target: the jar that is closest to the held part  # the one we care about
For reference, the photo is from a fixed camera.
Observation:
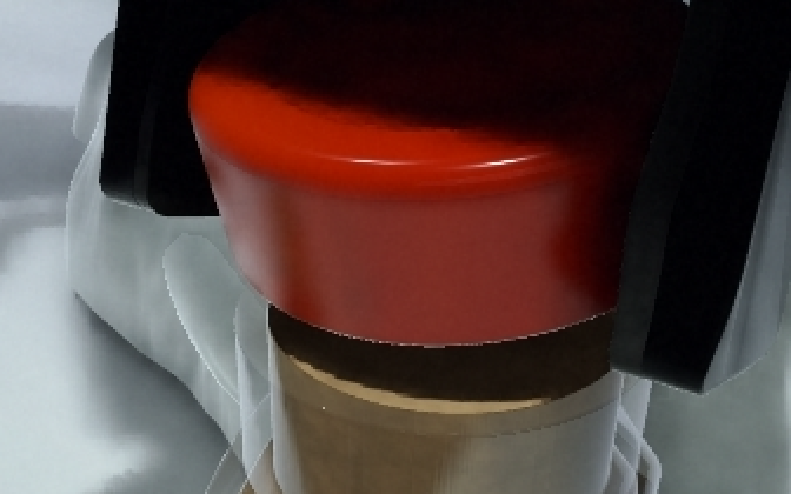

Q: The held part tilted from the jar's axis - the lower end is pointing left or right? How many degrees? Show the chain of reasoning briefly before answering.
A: Lower end at [476, 192]
10 mm back along its center line: [464, 95]
If it were straight, that would be at [483, 89]
The difference has a component of 19.2 px left
At about 11.48 px/mm, that's 19.2 / 11.48 = 1.7 mm
Its rear end leans asin(1.7 / 10) = 10° that way, so its lower end points right
Answer: right, 10 degrees
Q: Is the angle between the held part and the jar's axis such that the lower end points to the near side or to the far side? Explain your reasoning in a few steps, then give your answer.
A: If it were straight, the held part would be seen about 66° from end-on
It's seen about 58° from end-on
Its rear end leans 66 - 58 = 8° to the near side, so its lower end points to the far side
Answer: far side
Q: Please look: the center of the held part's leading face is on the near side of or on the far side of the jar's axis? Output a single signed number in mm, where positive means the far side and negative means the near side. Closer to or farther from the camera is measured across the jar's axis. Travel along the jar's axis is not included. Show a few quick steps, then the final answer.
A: Lower end at [476, 192], jar at [454, 304]
Gap along the axis ≈ 8.8 mm
Pushed straight on, it lands at [471, 274]
Its miss has a component of 31.2 px to the far side
Scale that way ≈ 5.3 px/mm
Offset = 31.2 / 5.3 = 5.9 mm
Answer: +5.9
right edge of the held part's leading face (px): [711, 176]
